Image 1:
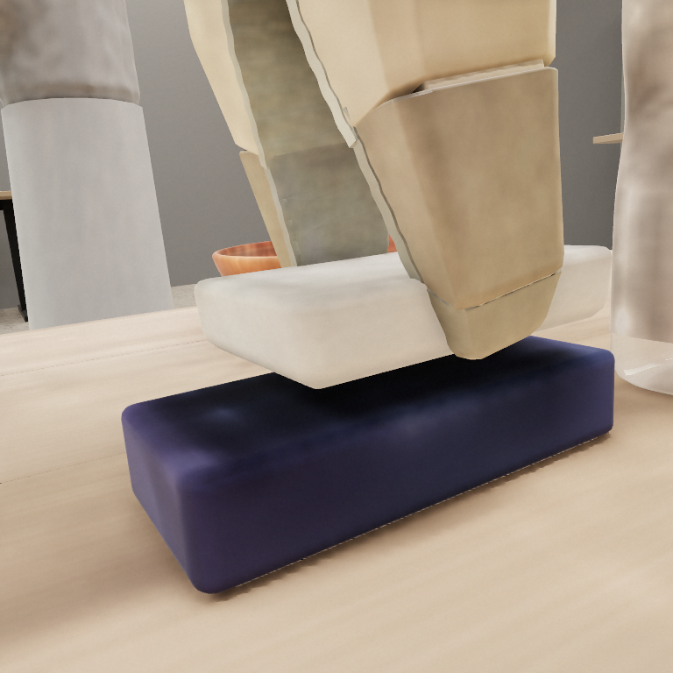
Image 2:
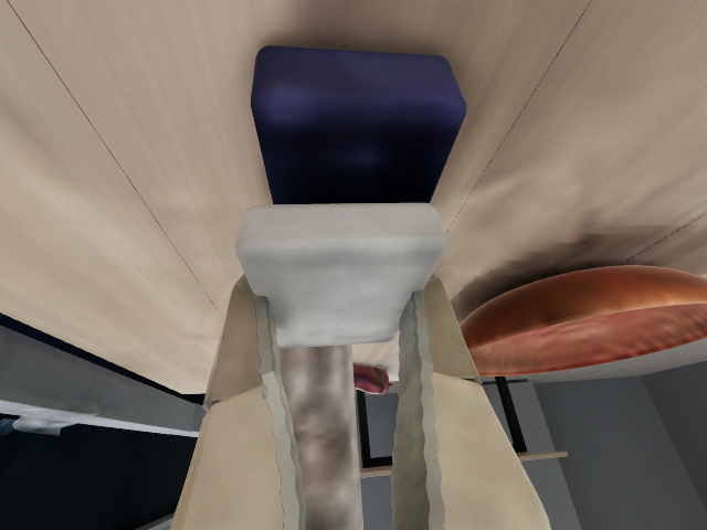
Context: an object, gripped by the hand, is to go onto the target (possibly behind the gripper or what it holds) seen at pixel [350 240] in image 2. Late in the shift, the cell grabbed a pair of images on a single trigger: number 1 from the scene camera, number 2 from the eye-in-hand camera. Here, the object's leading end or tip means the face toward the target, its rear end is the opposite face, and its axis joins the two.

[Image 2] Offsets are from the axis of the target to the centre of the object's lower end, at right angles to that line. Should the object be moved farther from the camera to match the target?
No

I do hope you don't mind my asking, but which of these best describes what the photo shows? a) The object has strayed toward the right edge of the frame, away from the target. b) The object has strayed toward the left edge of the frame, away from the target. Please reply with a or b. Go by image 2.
b

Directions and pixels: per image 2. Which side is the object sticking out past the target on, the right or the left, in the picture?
left
